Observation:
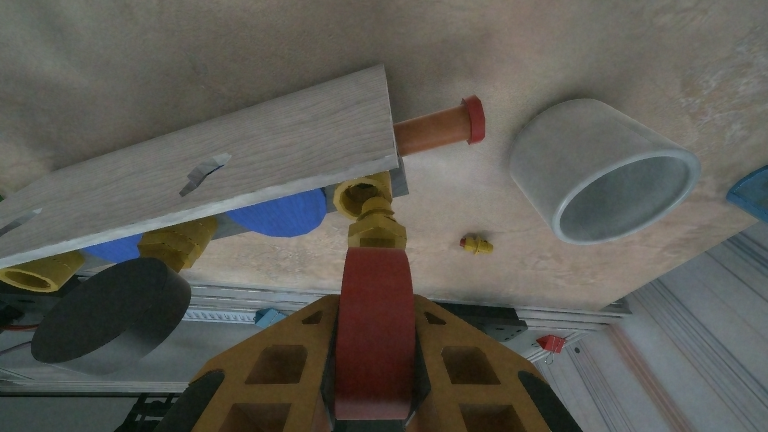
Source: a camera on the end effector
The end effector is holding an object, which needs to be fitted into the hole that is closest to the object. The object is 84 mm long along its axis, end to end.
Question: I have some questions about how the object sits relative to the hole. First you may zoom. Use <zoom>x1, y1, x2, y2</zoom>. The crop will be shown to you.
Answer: <zoom>280, 110, 460, 290</zoom>
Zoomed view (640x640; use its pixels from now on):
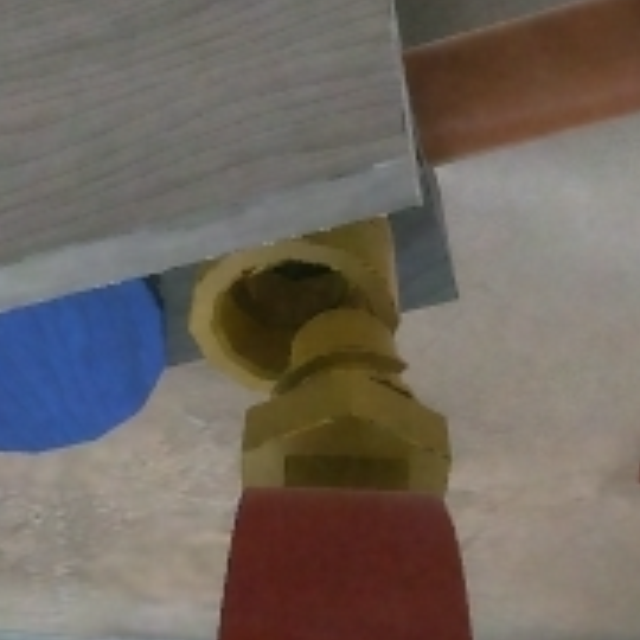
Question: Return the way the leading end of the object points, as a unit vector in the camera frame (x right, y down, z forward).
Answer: [-0.02, -0.65, 0.76]
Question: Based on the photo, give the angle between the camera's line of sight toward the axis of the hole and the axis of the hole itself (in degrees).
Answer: 40°
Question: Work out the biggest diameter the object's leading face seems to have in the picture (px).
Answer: 101 px
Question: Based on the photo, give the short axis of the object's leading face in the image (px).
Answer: 79 px
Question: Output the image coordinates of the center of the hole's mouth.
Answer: (294, 325)
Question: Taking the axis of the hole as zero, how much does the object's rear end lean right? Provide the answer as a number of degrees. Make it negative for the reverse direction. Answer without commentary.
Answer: -1
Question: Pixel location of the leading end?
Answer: (344, 344)
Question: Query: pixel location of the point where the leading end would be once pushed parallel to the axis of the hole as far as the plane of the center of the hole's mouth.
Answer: (344, 341)
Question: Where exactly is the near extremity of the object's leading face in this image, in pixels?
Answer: (346, 303)
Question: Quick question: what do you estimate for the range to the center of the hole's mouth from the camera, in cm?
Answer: 12.3 cm
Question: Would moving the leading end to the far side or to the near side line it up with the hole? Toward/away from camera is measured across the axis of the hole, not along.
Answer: near side
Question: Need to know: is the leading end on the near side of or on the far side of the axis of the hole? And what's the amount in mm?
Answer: far side, 2.8 mm
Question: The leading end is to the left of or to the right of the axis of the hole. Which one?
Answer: right
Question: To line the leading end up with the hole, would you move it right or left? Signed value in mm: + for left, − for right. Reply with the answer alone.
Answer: 7.2
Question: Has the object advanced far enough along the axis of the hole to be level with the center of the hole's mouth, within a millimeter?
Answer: yes
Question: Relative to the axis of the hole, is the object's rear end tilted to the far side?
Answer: no
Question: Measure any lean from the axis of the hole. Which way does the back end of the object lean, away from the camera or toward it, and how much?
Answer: Toward the camera, 3 degrees.
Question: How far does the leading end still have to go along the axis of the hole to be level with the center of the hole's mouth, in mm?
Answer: 0.8 mm
